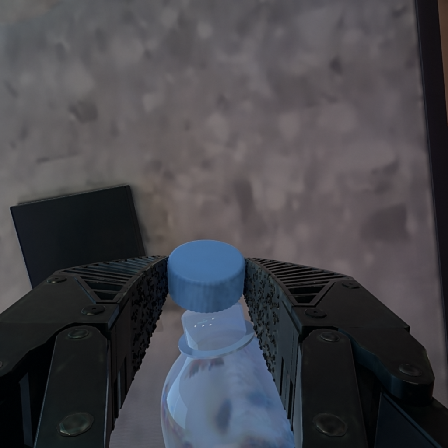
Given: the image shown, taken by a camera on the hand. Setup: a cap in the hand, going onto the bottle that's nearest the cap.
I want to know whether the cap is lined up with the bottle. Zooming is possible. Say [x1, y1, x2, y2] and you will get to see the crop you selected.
[140, 220, 280, 360]
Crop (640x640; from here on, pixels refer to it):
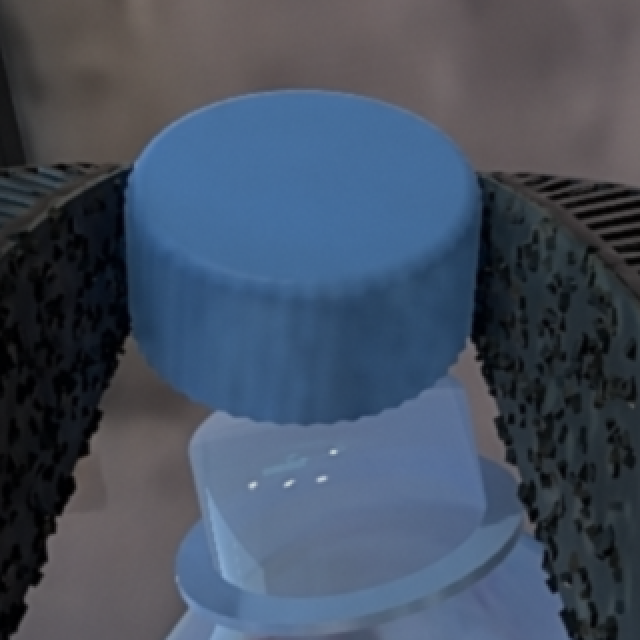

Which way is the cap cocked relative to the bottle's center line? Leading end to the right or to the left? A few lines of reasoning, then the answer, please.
Leading end at (302, 306)
10 mm back along its center line: (303, 214)
If it were straight, that would be at (280, 199)
The difference has a component of 20.0 px to the right
At about 11.57 px/mm, that's 20.0 / 11.57 = 1.7 mm
Its back end leans asin(1.7 / 10) = 10° that way, so its leading end points to the left
=> left

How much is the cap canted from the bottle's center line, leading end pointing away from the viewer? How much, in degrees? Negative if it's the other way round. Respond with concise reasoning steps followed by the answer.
If it were straight, the cap would be seen about 71° from end-on
It's seen about 51° from end-on
Its back end leans 71 - 51 = 20° toward the viewer, so its leading end points away from the viewer
=> +20

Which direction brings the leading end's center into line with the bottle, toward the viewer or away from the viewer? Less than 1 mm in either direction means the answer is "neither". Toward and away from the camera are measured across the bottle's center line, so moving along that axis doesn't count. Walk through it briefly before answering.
Leading end at (302, 306), bottle at (327, 419)
Gap along the axis ≈ 10.6 mm
Pushed straight on, it lands at (324, 417)
Its miss has a component of 2.4 px away from the viewer
Scale that way ≈ 4.38 px/mm
Offset = 2.4 / 4.38 = 0.5 mm
=> neither
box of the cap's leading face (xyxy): [129, 206, 472, 426]
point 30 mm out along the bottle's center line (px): (262, 96)
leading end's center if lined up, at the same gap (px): (305, 308)
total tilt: 23°
